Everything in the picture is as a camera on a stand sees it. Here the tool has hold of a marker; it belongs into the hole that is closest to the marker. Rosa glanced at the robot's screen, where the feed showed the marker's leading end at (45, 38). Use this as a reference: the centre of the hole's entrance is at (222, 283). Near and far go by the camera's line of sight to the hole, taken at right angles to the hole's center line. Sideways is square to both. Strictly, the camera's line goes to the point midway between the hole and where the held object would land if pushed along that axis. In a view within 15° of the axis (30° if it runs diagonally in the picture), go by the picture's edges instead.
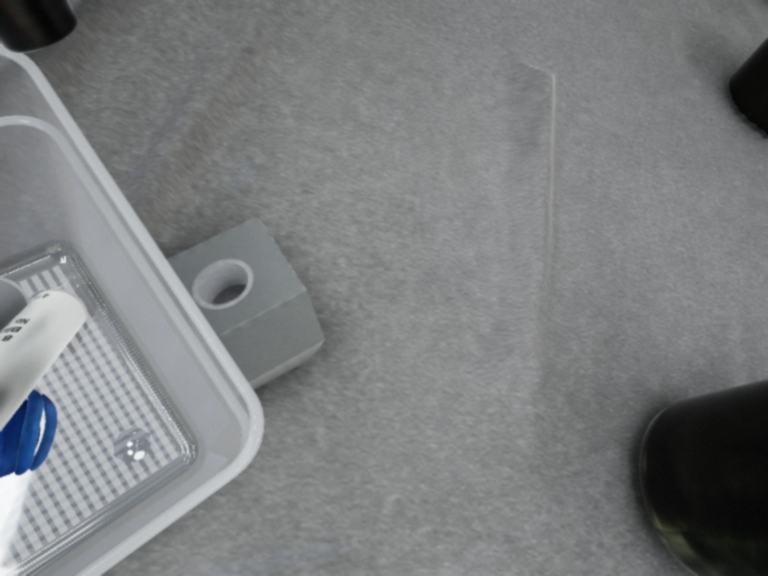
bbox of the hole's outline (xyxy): [197, 262, 248, 304]
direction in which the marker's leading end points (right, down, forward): [0.19, 0.64, 0.74]
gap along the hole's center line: 79.6 mm
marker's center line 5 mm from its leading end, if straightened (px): (26, 9)

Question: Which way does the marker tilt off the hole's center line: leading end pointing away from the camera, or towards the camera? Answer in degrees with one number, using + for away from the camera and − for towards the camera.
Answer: -7.7

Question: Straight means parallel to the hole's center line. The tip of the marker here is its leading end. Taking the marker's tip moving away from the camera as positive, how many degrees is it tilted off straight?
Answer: -7.7°

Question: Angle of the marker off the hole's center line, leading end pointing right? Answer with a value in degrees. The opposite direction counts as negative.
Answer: 1.6

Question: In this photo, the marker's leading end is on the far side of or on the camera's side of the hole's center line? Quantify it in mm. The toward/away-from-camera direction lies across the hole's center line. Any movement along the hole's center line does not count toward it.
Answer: 1.7 mm to the camera's side

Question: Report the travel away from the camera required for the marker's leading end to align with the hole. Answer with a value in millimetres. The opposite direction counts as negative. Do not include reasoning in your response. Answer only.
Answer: 1.7
